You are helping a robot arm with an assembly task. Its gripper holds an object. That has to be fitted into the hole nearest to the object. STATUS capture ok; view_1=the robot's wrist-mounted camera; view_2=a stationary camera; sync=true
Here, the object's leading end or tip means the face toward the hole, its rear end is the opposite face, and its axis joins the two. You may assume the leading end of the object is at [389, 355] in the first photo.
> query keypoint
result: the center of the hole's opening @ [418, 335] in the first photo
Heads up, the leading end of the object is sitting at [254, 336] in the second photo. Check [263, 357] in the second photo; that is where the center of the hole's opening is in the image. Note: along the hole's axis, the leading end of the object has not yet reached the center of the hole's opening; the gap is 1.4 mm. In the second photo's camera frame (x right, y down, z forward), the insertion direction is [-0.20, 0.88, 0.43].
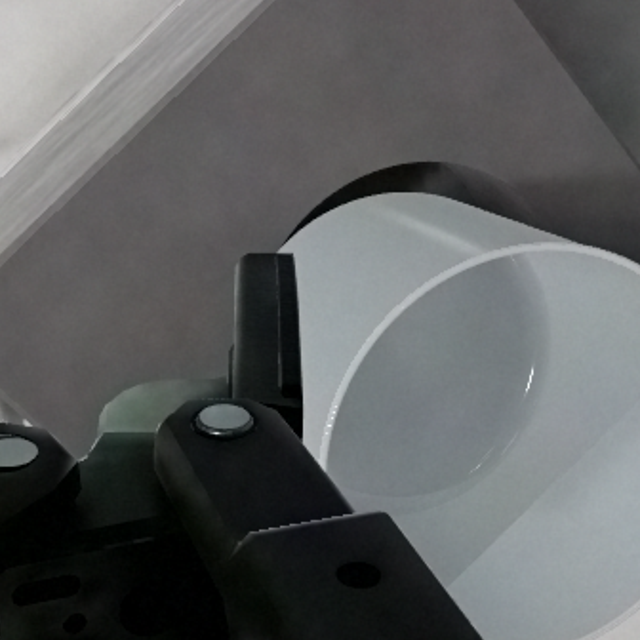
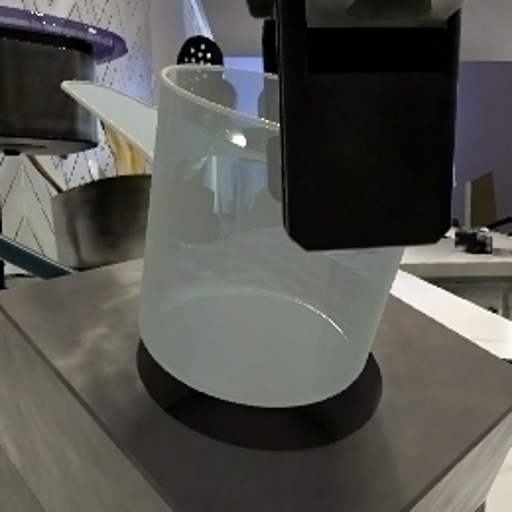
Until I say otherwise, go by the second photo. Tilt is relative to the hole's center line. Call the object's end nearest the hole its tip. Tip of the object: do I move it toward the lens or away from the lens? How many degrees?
Away from the lens, 2°
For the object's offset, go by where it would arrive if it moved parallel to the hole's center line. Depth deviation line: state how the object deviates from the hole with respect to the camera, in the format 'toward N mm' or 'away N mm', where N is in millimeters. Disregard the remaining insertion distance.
away 4.3 mm
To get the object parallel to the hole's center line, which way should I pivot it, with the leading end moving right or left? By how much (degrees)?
Right, 1°
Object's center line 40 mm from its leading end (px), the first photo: [504, 441]
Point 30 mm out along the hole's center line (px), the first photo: [508, 398]
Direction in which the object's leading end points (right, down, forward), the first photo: [-0.27, -0.29, 0.92]
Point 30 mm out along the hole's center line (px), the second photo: [292, 218]
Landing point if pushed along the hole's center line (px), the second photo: [253, 342]
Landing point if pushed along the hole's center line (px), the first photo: [386, 352]
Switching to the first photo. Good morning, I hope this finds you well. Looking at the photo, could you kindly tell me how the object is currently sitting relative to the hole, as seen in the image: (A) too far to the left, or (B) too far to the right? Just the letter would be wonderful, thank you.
A
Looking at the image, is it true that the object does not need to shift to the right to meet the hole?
No
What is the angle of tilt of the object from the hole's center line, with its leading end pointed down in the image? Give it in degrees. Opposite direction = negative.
1
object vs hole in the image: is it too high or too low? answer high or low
low
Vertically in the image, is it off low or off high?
Low
